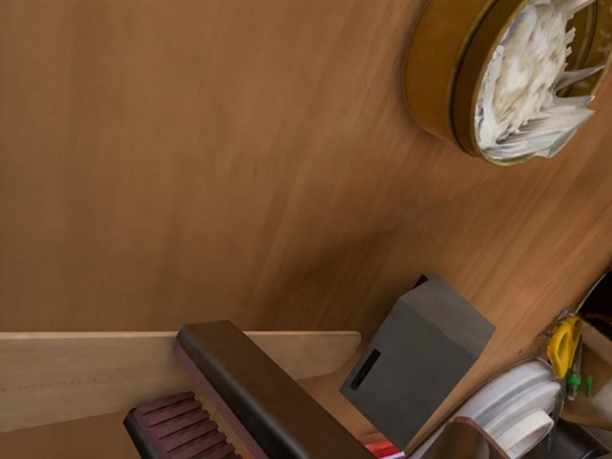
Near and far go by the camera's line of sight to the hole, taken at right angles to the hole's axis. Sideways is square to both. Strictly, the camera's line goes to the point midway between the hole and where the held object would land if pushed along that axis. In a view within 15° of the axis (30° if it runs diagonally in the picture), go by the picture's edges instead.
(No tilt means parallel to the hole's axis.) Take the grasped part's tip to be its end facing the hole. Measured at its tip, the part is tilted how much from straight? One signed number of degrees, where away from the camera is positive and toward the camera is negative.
+12°

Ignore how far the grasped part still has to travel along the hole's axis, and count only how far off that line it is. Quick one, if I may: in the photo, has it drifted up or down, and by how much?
Up, 10.6 mm

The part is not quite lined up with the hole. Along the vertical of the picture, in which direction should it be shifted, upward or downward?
Downward

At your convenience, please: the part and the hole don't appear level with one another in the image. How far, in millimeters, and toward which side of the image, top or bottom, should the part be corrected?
Toward the bottom, 10.6 mm

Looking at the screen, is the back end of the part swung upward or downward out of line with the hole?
upward

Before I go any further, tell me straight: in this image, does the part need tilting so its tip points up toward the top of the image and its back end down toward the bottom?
Yes
